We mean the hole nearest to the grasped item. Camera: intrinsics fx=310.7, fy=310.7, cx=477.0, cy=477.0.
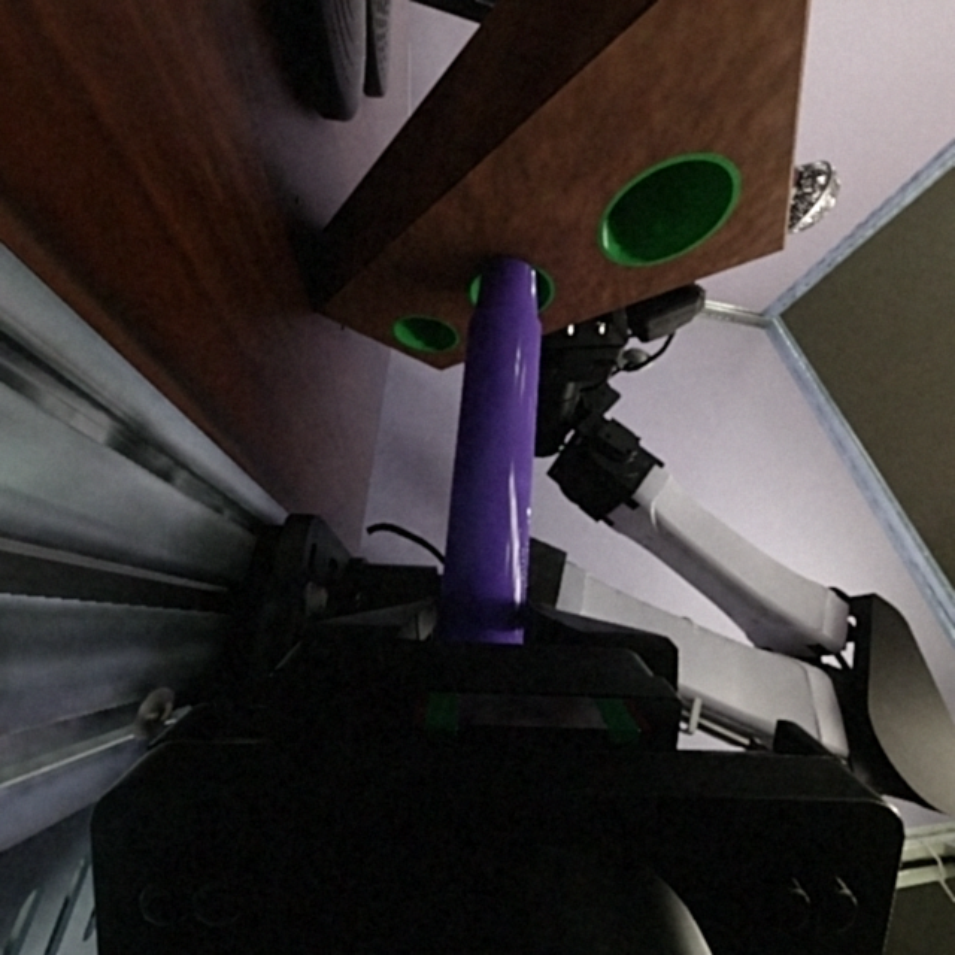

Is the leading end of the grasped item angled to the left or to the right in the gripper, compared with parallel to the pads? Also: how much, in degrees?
2° right
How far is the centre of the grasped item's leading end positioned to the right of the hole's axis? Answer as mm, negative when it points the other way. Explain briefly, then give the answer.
Leading end at (508, 278), hole at (510, 294)
Gap along the axis ≈ 0.9 mm
Pushed straight in, it lands at (508, 276)
Its miss has a component of 3.1 px to the left
Scale that way ≈ 2.19 px/mm
Offset = 3.1 / 2.19 = 1.4 mm
Final answer: -1.4
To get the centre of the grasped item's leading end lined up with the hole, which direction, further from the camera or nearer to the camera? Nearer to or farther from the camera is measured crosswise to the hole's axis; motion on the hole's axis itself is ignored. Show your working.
Leading end at (508, 278), hole at (510, 294)
Gap along the axis ≈ 0.9 mm
Pushed straight in, it lands at (508, 276)
Its miss has a component of 18.2 px nearer to the camera
Scale that way ≈ 1.52 px/mm
Offset = 18.2 / 1.52 = 12.0 mm
Final answer: Further
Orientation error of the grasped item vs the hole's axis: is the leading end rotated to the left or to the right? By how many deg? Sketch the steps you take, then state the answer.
Leading end at (508, 278)
50 mm back along its center line: (499, 389)
If it were straight, that would be at (501, 389)
The difference has a component of 2.3 px to the left
At about 2.35 px/mm, that's 2.3 / 2.35 = 1.0 mm
Its back end leans asin(1.0 / 50) = 1° that way, so its leading end points to the right
Final answer: 1° right
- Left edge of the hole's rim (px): (471, 293)
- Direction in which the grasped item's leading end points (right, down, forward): [0.08, -0.99, 0.07]
